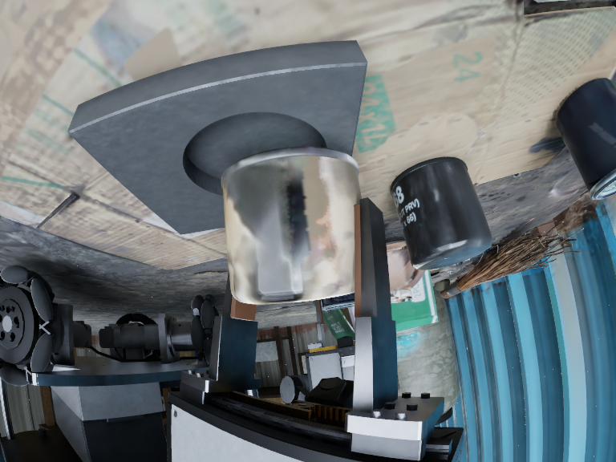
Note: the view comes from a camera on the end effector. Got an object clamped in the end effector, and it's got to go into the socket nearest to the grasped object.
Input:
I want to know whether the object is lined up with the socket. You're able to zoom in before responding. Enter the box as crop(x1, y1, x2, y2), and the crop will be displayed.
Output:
crop(130, 20, 450, 340)
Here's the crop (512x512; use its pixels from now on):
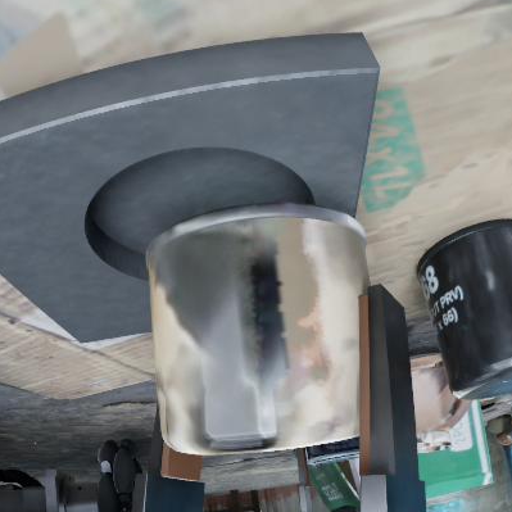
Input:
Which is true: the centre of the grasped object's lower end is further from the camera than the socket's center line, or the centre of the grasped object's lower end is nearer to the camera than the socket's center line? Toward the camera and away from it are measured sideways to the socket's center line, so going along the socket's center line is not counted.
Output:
Further
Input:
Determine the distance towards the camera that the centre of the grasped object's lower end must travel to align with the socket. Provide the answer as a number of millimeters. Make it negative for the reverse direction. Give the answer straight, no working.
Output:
+2.5
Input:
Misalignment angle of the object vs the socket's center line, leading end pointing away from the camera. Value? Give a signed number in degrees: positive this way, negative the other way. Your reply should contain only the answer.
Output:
-12
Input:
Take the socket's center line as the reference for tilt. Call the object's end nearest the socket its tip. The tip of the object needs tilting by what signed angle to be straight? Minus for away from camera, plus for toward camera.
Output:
-12°
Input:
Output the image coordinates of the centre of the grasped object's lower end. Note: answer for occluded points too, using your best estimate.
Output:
(255, 245)
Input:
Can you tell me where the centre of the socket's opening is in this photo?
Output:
(201, 229)
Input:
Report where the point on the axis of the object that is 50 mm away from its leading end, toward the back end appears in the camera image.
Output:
(273, 407)
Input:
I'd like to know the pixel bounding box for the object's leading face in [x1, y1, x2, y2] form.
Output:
[147, 197, 362, 277]
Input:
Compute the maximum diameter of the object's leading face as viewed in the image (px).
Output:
216 px
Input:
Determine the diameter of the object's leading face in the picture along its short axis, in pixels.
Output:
77 px
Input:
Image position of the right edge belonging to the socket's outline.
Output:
(315, 217)
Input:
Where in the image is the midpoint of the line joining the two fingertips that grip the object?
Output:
(272, 327)
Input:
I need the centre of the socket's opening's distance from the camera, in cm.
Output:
14.6 cm
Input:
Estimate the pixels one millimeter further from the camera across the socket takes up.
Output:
1.8
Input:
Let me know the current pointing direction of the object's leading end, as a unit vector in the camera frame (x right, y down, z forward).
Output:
[-0.11, -0.98, 0.15]
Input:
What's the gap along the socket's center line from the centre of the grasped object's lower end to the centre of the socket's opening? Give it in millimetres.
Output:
6.7 mm
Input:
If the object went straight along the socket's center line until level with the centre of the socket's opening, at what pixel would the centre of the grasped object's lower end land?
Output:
(252, 228)
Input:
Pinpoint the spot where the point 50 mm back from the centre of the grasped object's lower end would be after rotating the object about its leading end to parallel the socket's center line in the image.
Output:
(278, 402)
